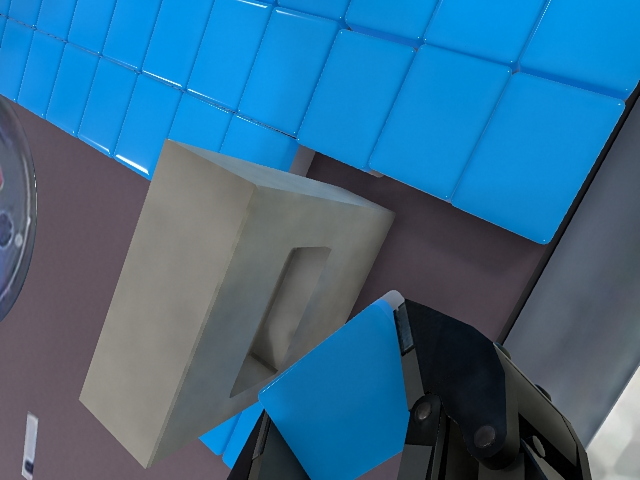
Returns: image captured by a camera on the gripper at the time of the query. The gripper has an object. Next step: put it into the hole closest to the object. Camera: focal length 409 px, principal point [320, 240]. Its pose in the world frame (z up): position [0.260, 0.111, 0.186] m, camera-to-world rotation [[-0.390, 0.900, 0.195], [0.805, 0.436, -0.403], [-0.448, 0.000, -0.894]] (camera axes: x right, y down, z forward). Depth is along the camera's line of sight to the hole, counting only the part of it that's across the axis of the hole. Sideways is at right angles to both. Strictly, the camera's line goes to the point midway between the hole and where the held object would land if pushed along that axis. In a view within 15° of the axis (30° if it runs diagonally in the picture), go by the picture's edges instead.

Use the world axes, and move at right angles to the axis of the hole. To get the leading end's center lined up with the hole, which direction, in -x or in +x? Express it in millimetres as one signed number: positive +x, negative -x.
+0.3

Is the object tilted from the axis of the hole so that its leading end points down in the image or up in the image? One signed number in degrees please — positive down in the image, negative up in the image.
-21

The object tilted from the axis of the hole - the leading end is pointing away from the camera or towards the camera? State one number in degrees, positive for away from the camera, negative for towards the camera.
-15

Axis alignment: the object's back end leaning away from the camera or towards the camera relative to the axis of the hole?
away

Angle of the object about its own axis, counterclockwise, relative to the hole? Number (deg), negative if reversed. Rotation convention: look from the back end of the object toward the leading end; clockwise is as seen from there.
0

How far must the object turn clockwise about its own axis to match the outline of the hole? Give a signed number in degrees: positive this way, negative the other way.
0
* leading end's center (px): [326, 339]

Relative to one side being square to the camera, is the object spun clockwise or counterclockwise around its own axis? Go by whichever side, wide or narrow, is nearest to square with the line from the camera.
counterclockwise
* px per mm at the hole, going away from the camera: 1.2

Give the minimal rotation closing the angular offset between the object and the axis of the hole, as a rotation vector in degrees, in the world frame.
[5, 0, 25]

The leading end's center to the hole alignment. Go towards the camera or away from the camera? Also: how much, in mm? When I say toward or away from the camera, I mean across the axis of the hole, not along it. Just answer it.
towards, 3.9 mm
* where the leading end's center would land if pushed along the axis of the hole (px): [290, 315]
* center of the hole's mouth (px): [283, 318]

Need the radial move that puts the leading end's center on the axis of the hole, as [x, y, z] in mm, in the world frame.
[0.3, 0.0, 4.5]
